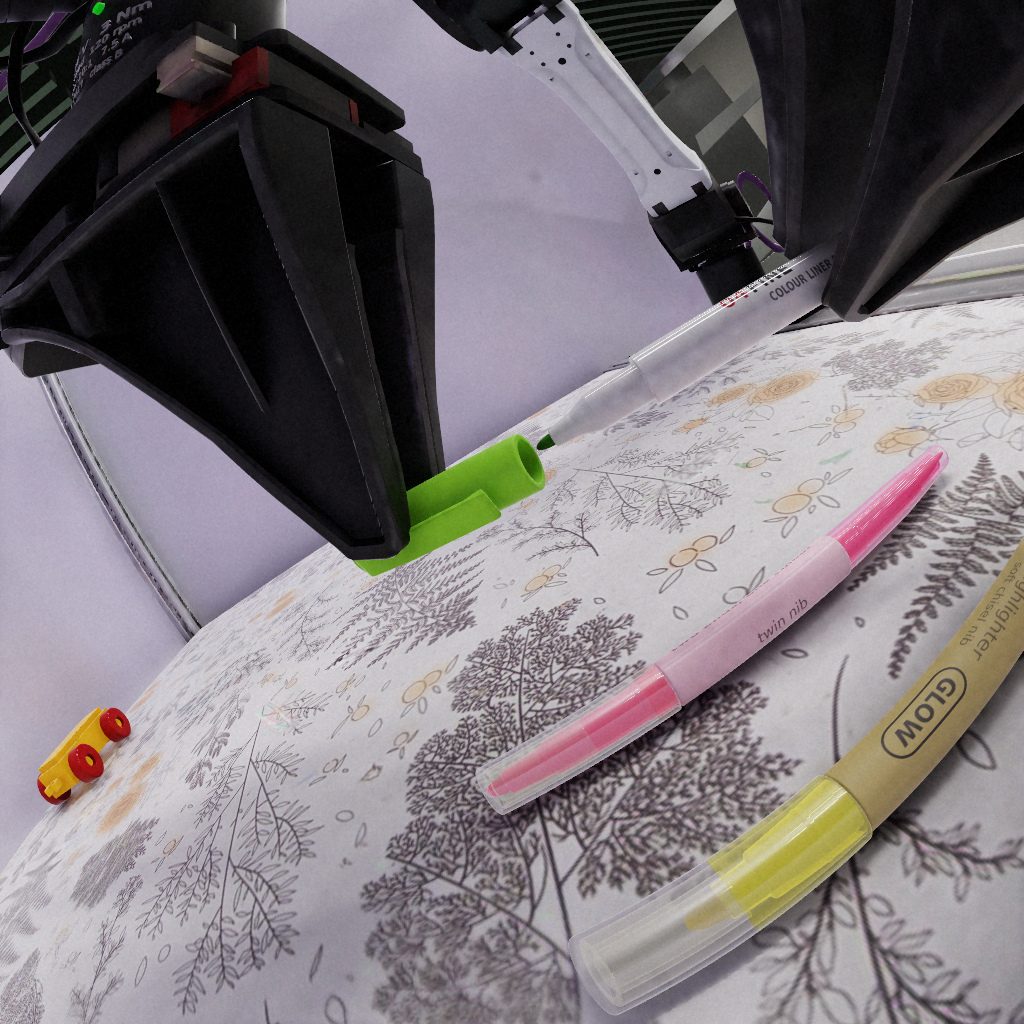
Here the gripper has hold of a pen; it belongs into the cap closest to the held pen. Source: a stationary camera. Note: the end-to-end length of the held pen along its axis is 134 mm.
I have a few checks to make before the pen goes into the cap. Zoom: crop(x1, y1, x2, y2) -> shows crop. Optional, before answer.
crop(470, 310, 690, 530)
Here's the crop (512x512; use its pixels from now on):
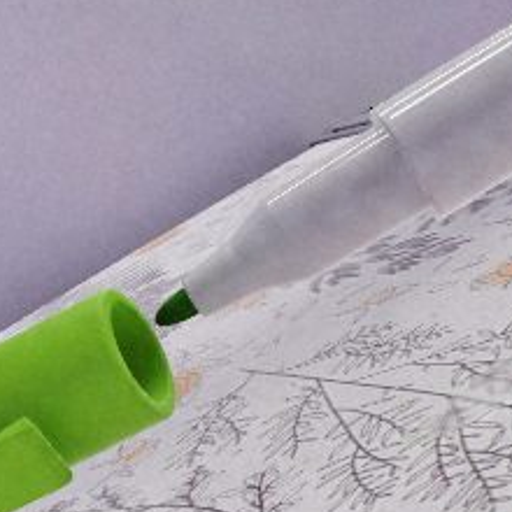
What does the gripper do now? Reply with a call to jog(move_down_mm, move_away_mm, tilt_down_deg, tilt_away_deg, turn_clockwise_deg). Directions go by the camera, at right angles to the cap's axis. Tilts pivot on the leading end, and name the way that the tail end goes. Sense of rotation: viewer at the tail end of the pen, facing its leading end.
jog(1.5, -5.1, 6, -9, 0)
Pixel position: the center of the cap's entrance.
(139, 352)
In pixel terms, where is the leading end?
(155, 323)
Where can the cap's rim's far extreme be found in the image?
(154, 344)
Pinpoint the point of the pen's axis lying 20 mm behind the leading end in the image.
(366, 189)
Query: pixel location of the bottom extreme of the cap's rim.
(164, 401)
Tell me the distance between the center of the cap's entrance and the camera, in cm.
9.3 cm
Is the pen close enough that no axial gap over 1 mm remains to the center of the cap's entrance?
yes
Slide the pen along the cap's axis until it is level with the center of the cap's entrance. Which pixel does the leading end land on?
(148, 326)
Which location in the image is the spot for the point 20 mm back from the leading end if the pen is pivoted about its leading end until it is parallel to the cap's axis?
(378, 212)
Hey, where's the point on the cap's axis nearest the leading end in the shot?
(146, 348)
